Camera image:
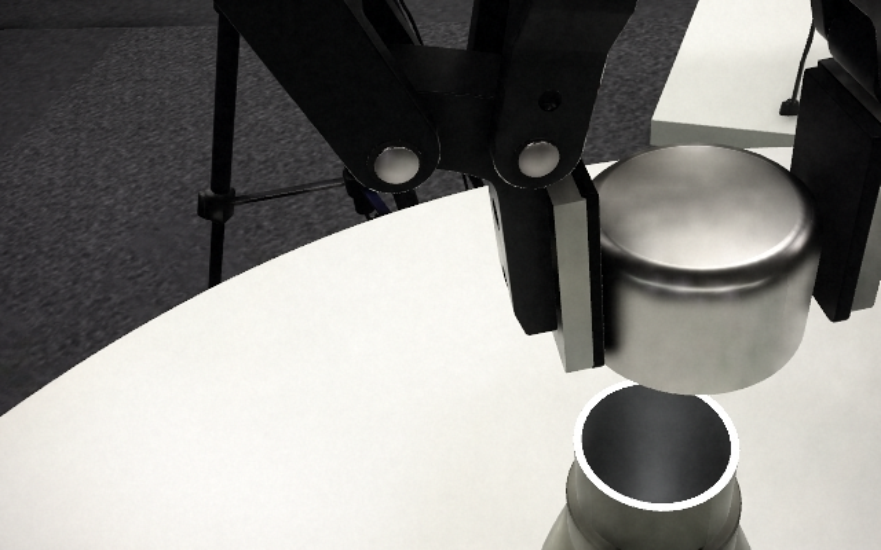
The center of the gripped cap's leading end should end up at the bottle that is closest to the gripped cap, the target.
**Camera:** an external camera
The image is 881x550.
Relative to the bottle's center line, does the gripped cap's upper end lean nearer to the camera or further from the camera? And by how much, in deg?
0 degrees

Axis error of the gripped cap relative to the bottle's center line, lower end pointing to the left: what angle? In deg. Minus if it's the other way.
-1

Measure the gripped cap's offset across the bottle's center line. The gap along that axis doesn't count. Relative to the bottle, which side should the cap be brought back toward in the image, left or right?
Left

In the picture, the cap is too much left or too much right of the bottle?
Too much right

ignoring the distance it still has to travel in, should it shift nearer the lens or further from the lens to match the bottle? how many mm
nearer the lens, 6.9 mm

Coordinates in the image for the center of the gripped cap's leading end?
(686, 316)

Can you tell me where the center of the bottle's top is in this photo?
(654, 439)

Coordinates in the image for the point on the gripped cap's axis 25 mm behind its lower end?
(694, 207)

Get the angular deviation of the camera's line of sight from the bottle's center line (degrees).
36 degrees

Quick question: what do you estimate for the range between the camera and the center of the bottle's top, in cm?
17.9 cm

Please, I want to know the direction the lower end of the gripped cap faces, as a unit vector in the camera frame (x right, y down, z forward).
[0.15, 0.73, 0.67]

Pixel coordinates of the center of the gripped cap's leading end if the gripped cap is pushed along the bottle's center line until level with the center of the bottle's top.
(678, 414)

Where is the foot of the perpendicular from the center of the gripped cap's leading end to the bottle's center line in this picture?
(660, 341)
